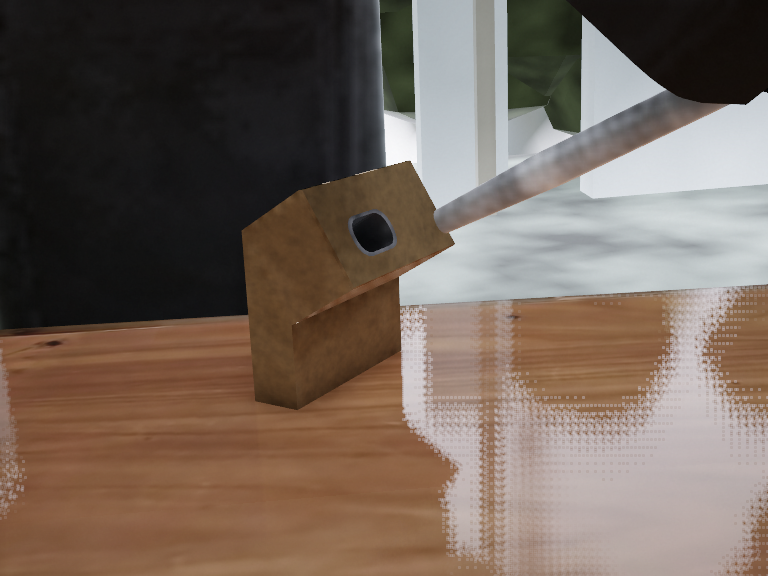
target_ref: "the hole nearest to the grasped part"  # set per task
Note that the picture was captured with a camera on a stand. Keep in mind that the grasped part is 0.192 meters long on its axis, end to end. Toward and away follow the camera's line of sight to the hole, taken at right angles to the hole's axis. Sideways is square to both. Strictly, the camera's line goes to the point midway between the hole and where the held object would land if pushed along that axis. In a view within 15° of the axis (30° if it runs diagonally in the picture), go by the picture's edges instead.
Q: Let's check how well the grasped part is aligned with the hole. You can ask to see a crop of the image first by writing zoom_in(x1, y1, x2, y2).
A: zoom_in(330, 90, 620, 380)
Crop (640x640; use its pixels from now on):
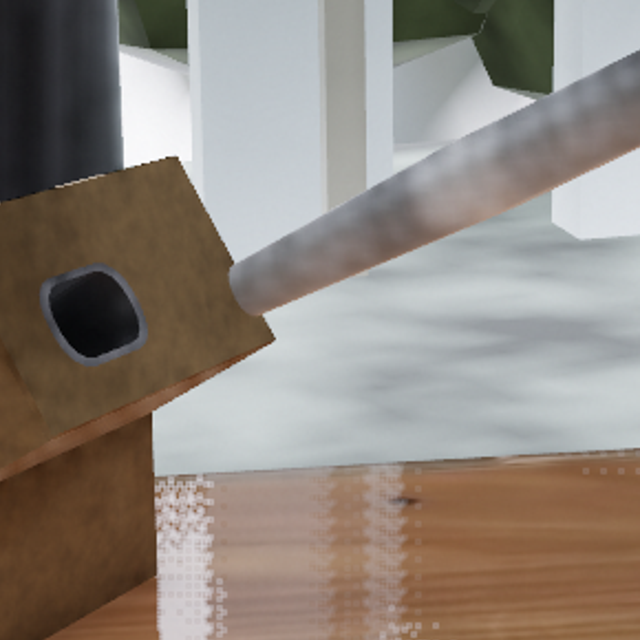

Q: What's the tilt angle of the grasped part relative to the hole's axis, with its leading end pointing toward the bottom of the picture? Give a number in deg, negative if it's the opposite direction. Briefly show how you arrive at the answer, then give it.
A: Leading end at (257, 285)
30 mm back along its center line: (486, 173)
If it were straight, that would be at (486, 147)
The difference has a component of 22.0 px toward the bottom of the picture
At about 10.36 px/mm, that's 22.0 / 10.36 = 2.1 mm
Its back end leans asin(2.1 / 30) = 4° that way, so its leading end points toward the top of the picture
Answer: -4

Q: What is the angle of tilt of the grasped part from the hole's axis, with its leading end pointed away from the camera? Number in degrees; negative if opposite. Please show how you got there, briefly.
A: If it were straight, the grasped part would be seen about 60° from end-on
It's seen about 55° from end-on
Its back end leans 60 - 55 = 5° nearer to the camera, so its leading end points further from the camera
Answer: 5

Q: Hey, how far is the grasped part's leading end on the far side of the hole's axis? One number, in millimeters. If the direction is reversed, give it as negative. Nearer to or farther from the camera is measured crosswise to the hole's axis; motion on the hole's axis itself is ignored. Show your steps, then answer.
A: Leading end at (257, 285), hole at (95, 313)
Gap along the axis ≈ 16.0 mm
Pushed straight in, it lands at (148, 350)
Its miss has a component of 26.3 px further from the camera
Scale that way ≈ 5.19 px/mm
Offset = 26.3 / 5.19 = 5.1 mm
Answer: 5.1

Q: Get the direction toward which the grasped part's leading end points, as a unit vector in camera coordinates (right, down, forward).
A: [-0.69, 0.31, 0.65]

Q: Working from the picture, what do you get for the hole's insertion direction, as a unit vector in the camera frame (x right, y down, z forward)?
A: [-0.70, 0.40, 0.58]

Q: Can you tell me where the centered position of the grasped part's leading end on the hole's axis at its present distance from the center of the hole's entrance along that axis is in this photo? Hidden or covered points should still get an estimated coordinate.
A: (203, 245)
